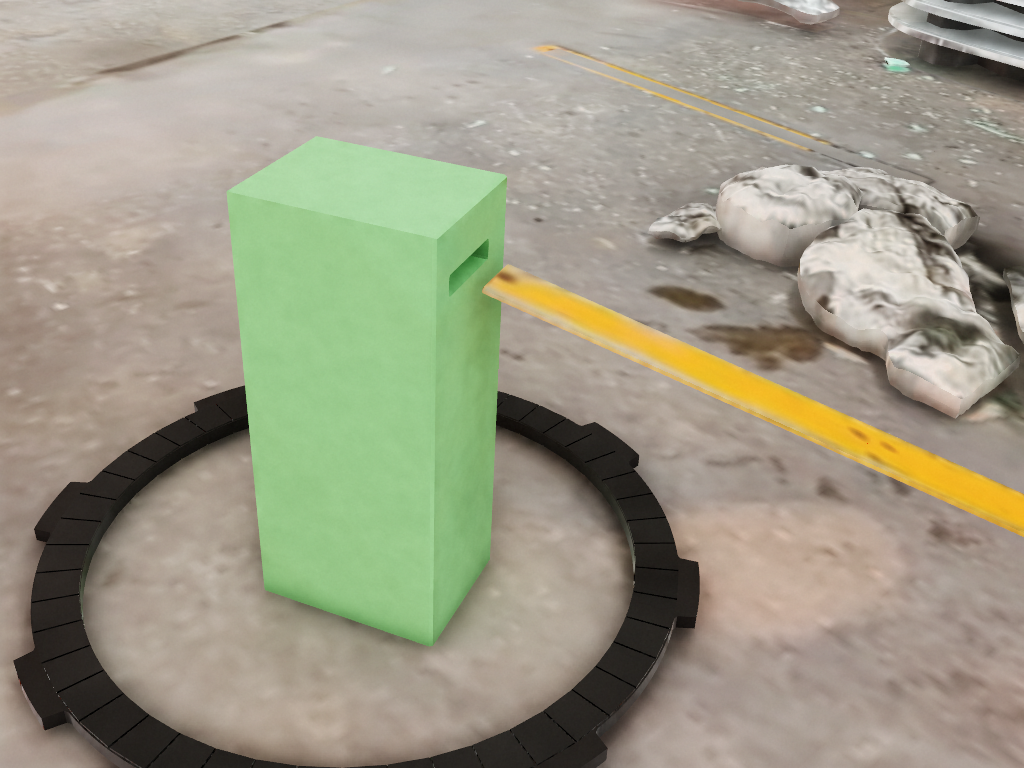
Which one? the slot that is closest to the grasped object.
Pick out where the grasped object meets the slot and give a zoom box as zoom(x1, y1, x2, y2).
zoom(290, 130, 690, 530)
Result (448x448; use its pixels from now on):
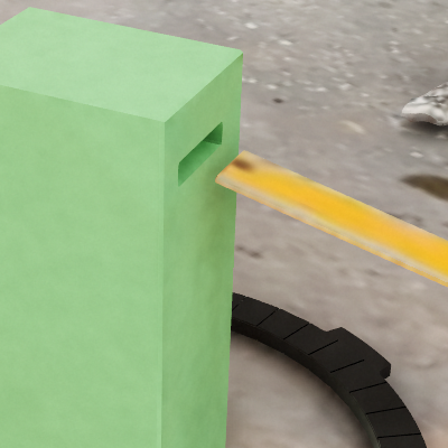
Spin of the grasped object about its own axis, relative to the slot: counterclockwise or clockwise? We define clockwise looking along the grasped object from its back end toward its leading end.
Clockwise
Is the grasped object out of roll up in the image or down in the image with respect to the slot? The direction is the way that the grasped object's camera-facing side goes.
Up
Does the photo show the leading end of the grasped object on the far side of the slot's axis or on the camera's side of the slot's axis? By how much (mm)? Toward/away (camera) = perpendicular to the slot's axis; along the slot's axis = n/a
Far side, 3.5 mm
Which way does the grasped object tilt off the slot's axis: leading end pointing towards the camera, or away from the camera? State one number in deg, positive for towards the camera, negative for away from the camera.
8
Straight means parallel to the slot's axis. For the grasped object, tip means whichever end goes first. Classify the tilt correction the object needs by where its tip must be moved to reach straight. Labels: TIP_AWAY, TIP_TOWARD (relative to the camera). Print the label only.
TIP_AWAY
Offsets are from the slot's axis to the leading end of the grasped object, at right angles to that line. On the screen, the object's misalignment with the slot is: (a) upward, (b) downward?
(b) downward
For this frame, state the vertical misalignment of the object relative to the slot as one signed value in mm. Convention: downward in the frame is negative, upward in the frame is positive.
-0.7 mm
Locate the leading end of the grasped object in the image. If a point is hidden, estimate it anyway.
(228, 165)
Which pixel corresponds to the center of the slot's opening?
(200, 153)
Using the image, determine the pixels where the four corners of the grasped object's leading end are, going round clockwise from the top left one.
(214, 175), (243, 148), (241, 155), (212, 182)
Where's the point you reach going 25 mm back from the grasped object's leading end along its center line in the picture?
(400, 241)
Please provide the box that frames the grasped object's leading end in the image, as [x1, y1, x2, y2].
[212, 148, 243, 182]
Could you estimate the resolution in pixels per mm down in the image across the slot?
7.6
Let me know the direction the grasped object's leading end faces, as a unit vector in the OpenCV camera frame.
[-0.90, -0.41, 0.15]
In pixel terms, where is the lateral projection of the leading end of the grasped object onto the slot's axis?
(221, 158)
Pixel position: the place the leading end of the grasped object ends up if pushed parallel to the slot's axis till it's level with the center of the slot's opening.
(208, 160)
